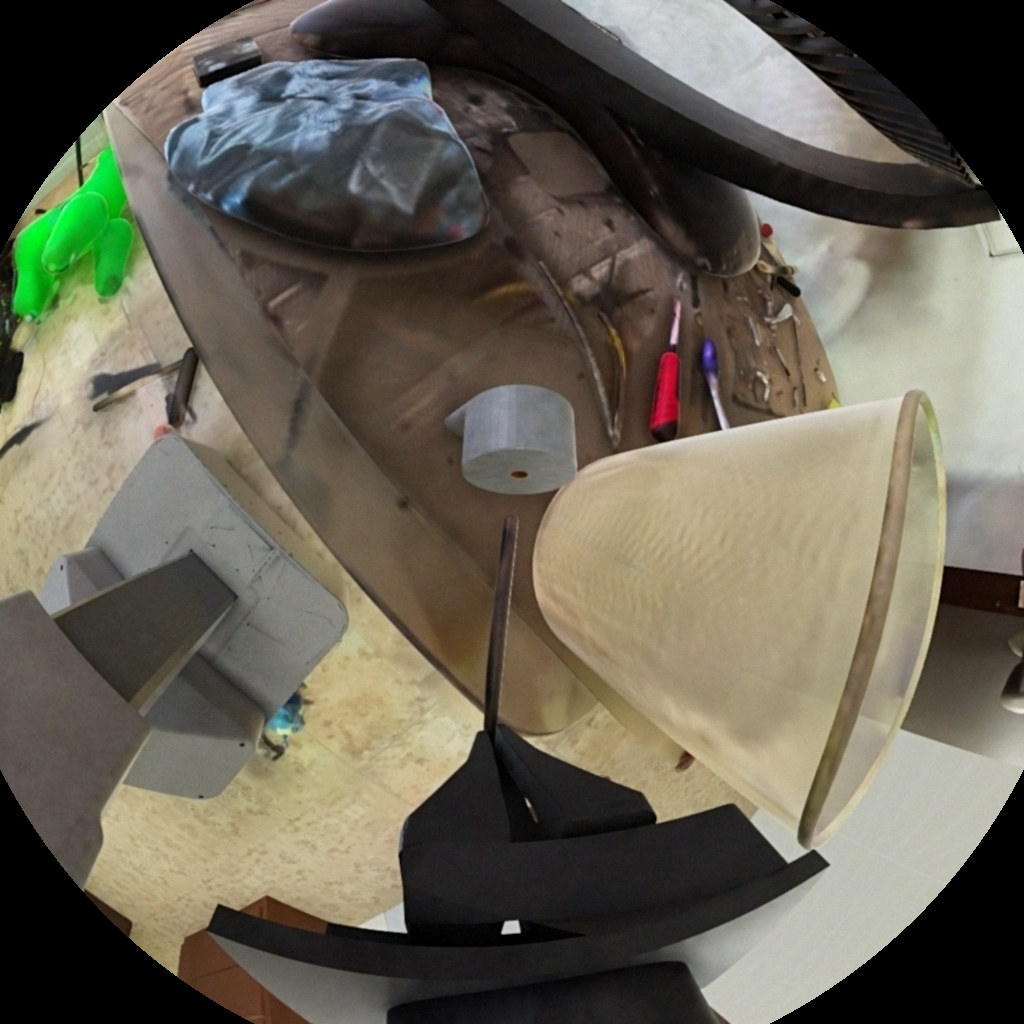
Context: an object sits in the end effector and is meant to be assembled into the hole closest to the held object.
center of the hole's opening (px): (519, 474)
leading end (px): (511, 513)
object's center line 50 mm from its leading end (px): (498, 655)
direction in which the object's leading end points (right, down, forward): [0.09, -0.99, 0.06]
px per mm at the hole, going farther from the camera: 1.1
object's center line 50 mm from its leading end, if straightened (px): (509, 663)
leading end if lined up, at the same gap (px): (518, 515)
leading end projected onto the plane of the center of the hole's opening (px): (512, 472)
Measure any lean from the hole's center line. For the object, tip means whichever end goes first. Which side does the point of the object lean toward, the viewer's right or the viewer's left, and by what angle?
The viewer's right, 5°
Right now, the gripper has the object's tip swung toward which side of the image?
Right
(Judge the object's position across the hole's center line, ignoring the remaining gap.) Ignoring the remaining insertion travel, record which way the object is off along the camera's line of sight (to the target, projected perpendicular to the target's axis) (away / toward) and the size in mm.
Toward, 1.7 mm
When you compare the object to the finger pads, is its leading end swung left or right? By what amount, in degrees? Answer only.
right, 1°
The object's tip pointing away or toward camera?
toward
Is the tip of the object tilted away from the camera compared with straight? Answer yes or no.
no
